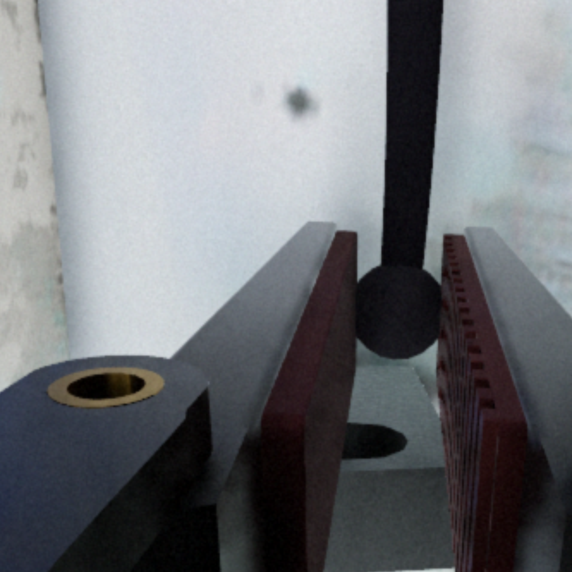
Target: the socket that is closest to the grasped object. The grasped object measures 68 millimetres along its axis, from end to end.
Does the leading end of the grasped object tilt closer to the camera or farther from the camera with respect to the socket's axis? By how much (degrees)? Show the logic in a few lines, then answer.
If it were straight, the grasped object would be seen about 73° from end-on
It's seen about 75° from end-on
Its rear end leans 75 - 73 = 2° farther from the camera, so its leading end points closer to the camera
Final answer: closer, 2 degrees
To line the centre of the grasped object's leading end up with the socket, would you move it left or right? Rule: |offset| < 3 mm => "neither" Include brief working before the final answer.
Leading end at (396, 359), socket at (347, 440)
Gap along the axis ≈ 14.1 mm
Pushed straight in, it lands at (395, 445)
Its miss has a component of 47.6 px right
Scale that way ≈ 6.33 px/mm
Offset = 47.6 / 6.33 = 7.5 mm
Final answer: left
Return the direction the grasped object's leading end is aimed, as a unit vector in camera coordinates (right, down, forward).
[-0.03, 0.93, 0.35]
